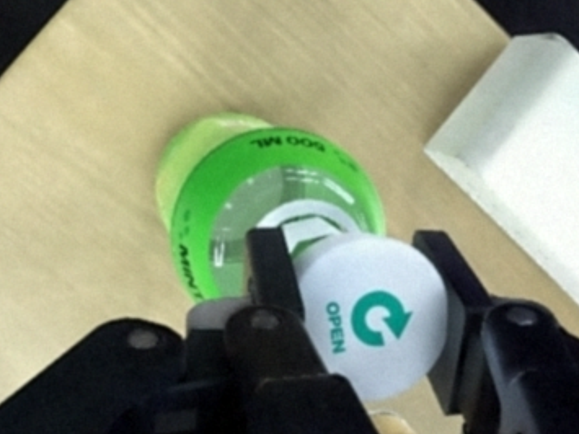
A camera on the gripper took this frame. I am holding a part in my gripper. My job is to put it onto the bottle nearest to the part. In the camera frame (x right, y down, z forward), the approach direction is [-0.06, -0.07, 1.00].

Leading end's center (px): (349, 307)
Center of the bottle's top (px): (323, 279)
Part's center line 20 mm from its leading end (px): (371, 318)
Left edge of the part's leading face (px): (275, 309)
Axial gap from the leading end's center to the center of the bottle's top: 31.7 mm
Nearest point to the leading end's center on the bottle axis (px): (358, 313)
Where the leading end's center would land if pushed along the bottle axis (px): (315, 273)
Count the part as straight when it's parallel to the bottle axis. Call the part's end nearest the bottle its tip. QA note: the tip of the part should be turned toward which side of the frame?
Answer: Left
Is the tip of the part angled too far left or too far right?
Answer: Too far right
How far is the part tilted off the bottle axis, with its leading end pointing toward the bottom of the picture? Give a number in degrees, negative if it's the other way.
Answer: 9
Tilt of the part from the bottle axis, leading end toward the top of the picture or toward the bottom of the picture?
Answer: Down
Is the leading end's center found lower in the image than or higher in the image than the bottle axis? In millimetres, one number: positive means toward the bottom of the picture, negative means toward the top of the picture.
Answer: -1.4
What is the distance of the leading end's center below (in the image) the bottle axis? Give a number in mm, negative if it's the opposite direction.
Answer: -1.4
